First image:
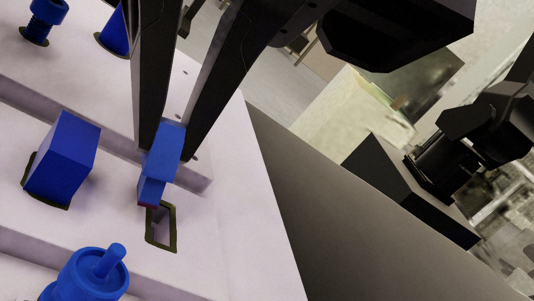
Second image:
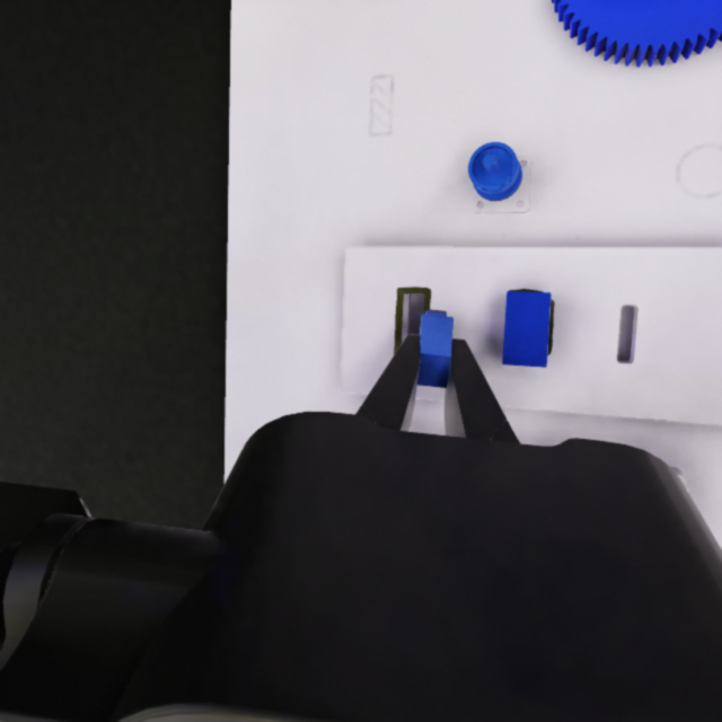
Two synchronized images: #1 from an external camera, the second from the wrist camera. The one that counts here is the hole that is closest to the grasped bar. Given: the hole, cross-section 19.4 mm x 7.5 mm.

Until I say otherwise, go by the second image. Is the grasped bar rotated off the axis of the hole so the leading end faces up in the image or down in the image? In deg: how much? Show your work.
Leading end at (433, 336)
20 mm back along its center line: (433, 361)
If it were straight, that would be at (419, 339)
The difference has a component of 22.5 px down in the image
At about 3.49 px/mm, that's 22.5 / 3.49 = 6.4 mm
Its tail end leans asin(6.4 / 20) = 19° that way, so its leading end points up in the image
=> up, 19 deg

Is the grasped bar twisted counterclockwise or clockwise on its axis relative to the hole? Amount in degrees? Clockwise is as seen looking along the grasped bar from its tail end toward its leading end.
clockwise, 5 deg

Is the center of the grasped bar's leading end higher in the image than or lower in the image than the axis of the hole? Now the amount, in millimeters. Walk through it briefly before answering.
Leading end at (433, 336), hole at (412, 322)
Gap along the axis ≈ 3.9 mm
Pushed straight in, it lands at (435, 336)
Its miss has a component of 13.2 px down in the image
Scale that way ≈ 3.06 px/mm
Offset = 13.2 / 3.06 = 4.3 mm
=> lower, 4.3 mm

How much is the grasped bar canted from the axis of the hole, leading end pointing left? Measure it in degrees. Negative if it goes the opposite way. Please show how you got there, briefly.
Leading end at (433, 336)
20 mm back along its center line: (433, 361)
If it were straight, that would be at (419, 339)
The difference has a component of 13.5 px right
At about 3.43 px/mm, that's 13.5 / 3.43 = 3.9 mm
Its tail end leans asin(3.9 / 20) = 11° that way, so its leading end points left
=> 11
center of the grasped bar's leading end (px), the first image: (146, 197)
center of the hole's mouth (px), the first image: (161, 222)
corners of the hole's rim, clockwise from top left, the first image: (151, 199), (170, 207), (171, 247), (150, 239)
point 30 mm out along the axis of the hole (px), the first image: (213, 158)
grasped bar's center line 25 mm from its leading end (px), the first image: (171, 126)
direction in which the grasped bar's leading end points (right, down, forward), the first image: [-0.36, 0.92, 0.16]
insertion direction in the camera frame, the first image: [-0.62, 0.71, 0.34]
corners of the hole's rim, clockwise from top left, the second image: (402, 293), (425, 293), (422, 353), (400, 351)
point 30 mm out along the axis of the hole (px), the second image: (387, 324)
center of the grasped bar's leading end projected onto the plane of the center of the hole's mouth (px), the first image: (140, 205)

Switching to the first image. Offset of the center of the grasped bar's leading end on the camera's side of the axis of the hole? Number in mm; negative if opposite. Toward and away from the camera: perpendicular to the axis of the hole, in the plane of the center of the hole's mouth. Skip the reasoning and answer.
-0.5
